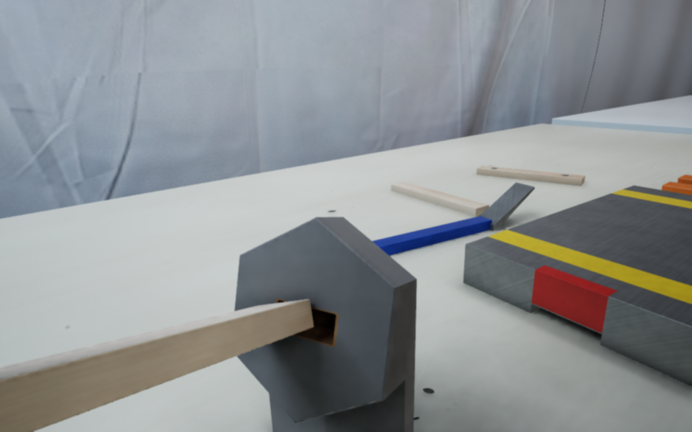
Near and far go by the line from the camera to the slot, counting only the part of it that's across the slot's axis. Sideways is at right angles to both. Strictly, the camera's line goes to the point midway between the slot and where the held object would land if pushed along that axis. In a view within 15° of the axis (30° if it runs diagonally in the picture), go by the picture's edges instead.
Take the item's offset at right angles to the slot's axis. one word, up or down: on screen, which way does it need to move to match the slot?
down
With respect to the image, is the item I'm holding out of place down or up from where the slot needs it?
up
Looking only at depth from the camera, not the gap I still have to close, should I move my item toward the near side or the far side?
Toward the near side.
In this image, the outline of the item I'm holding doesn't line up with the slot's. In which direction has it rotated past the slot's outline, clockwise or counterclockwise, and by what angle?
Counterclockwise, 18°.
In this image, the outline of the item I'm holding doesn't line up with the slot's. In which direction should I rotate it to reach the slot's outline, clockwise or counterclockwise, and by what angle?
Clockwise, 18°.
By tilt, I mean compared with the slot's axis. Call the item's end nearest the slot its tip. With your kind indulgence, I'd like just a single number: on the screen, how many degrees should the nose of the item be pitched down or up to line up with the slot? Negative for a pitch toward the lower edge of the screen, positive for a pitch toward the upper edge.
+2°
